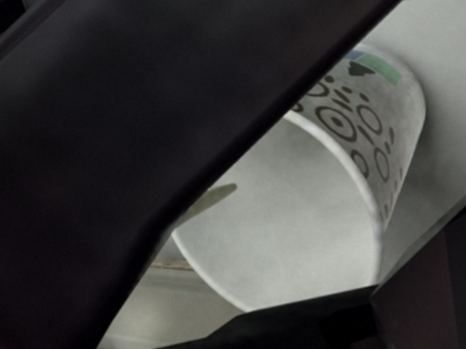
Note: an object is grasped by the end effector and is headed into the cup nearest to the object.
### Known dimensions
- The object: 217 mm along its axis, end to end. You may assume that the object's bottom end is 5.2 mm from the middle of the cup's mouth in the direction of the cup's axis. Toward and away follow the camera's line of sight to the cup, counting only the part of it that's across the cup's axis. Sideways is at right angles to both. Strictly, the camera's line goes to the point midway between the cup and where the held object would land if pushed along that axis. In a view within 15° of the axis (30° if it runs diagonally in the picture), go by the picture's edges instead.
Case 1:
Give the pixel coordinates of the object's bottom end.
(233, 186)

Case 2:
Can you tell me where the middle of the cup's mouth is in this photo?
(259, 216)

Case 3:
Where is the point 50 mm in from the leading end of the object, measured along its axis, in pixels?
(191, 217)

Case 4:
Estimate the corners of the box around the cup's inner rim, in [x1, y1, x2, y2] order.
[163, 109, 373, 320]

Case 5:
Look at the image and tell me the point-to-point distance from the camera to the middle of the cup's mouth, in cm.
25.8 cm

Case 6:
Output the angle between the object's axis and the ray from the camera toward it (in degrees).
17.2°

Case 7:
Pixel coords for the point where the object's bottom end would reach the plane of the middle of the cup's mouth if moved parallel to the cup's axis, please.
(240, 179)

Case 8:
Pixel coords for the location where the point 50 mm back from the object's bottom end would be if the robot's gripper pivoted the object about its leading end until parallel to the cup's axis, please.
(152, 264)

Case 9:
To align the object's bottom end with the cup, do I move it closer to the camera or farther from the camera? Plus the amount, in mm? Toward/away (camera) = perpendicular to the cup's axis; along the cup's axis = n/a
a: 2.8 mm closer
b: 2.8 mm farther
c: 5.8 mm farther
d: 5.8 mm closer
c

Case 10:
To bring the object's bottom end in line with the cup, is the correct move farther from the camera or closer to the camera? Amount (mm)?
Farther, 5.8 mm

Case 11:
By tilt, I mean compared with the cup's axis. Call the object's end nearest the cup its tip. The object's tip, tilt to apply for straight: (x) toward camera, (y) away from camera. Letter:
x

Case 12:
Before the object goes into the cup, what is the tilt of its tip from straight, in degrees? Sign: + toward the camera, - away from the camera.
-24.1°
